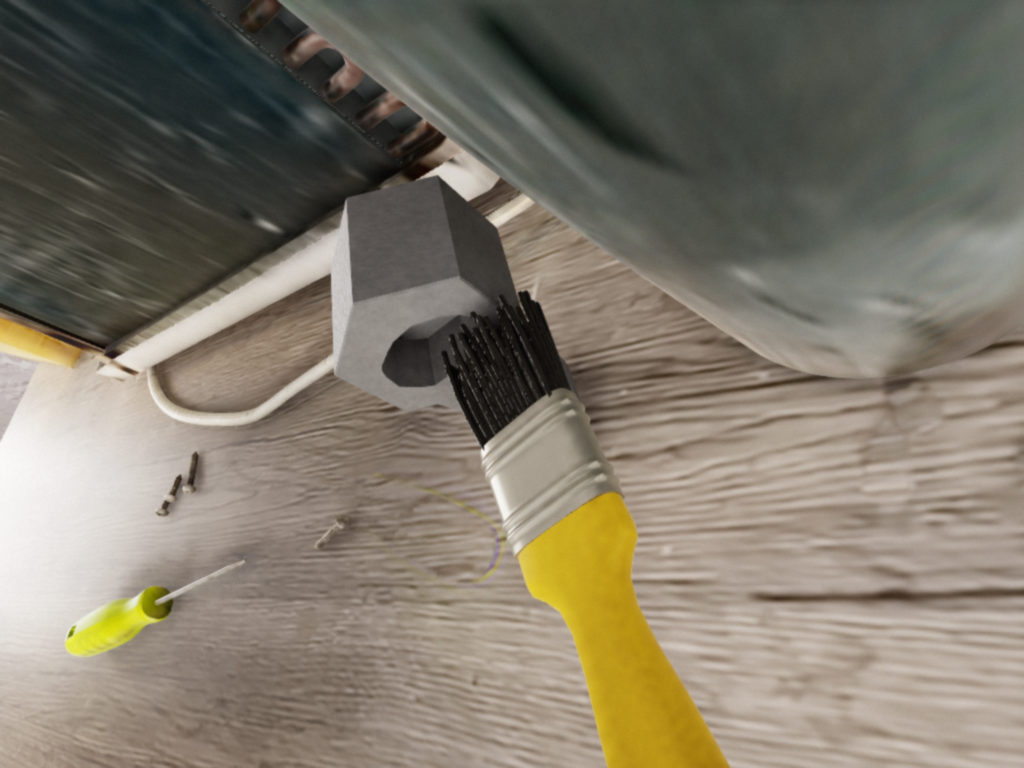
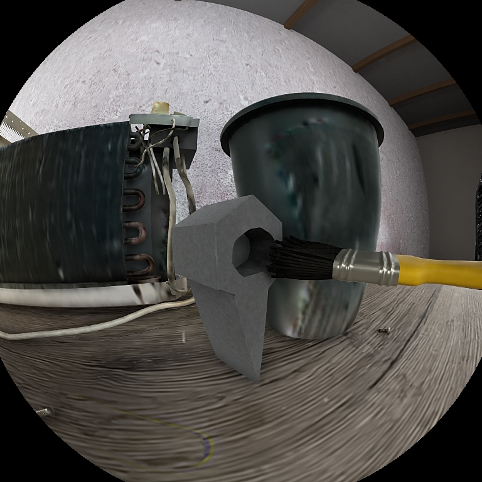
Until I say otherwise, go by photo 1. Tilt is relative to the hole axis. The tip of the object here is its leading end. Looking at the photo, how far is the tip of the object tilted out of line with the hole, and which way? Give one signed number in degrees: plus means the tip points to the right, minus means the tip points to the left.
-6°

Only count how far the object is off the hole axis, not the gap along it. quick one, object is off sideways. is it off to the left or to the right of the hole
to the right

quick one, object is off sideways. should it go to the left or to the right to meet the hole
to the left

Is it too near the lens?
Yes

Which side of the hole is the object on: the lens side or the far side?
the lens side
